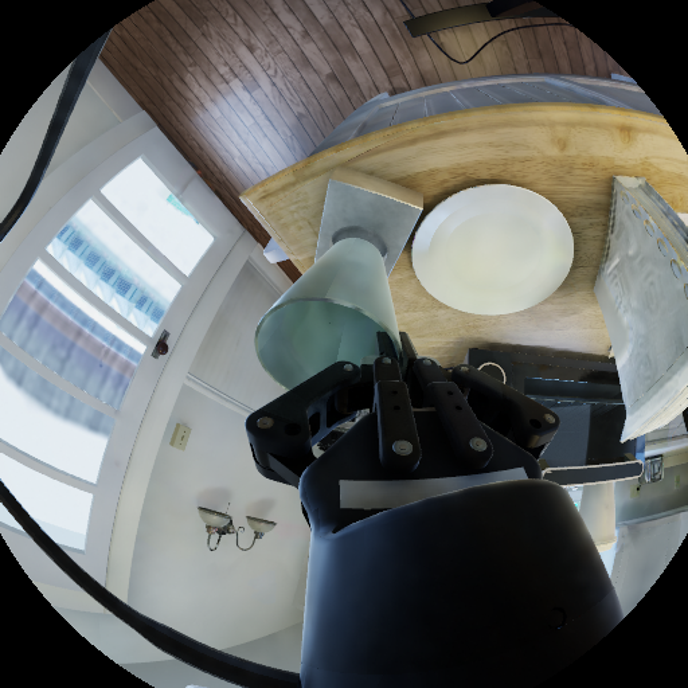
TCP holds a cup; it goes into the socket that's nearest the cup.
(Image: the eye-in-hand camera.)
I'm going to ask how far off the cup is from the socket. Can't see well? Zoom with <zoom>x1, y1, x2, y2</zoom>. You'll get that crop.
<zoom>210, 150, 490, 430</zoom>
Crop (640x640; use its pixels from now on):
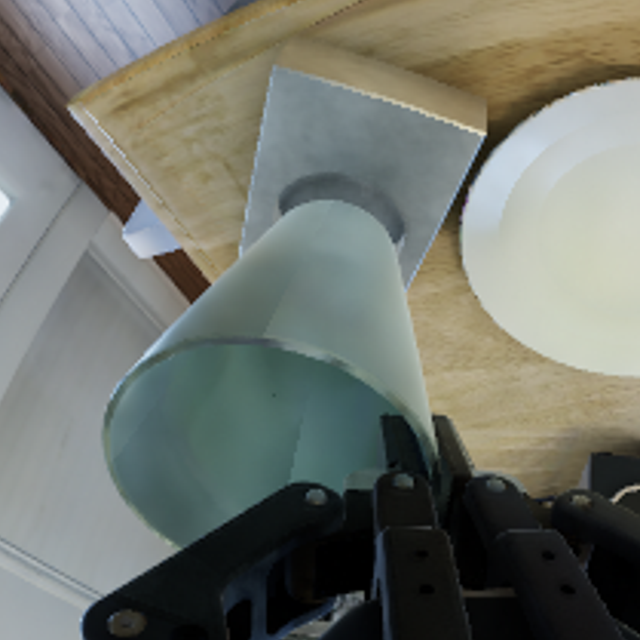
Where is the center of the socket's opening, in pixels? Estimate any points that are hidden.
(337, 227)
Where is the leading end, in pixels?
(330, 261)
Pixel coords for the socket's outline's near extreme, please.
(352, 176)
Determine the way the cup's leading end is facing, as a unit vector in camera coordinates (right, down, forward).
[0.16, -0.67, 0.73]
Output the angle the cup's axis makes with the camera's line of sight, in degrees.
26.4°
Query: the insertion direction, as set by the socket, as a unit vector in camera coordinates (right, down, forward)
[0.22, -0.85, 0.47]
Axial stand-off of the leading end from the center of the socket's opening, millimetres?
20.0 mm
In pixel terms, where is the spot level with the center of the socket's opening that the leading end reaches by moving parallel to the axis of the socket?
(339, 230)
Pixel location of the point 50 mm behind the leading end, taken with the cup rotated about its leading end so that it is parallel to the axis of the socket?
(303, 355)
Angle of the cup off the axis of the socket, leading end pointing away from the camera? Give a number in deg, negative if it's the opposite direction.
+18.6
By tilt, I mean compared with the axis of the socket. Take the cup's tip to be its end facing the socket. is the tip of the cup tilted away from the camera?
yes
